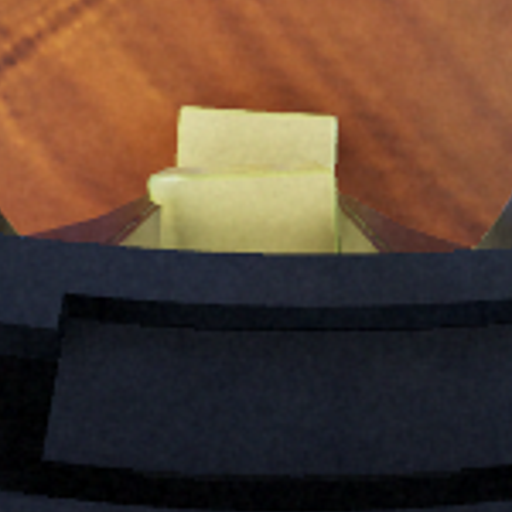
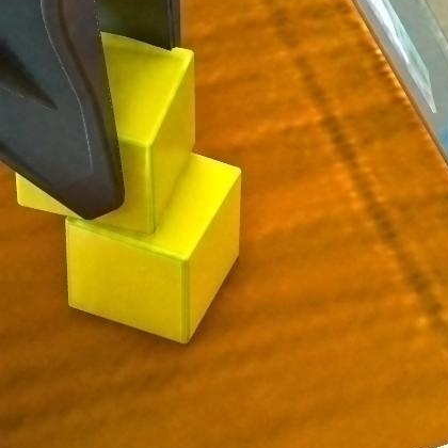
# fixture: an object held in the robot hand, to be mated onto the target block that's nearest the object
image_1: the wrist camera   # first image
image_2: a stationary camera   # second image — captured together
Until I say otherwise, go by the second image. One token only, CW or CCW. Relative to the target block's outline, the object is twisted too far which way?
CCW
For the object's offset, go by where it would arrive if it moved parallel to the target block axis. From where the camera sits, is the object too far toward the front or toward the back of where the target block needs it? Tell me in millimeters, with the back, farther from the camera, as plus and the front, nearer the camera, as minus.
+5.2 mm
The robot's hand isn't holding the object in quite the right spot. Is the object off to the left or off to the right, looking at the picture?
It's off to the left.
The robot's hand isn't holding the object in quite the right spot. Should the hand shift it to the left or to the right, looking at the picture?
It should shift it to the right.
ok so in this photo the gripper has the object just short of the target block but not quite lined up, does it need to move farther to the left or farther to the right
farther to the right
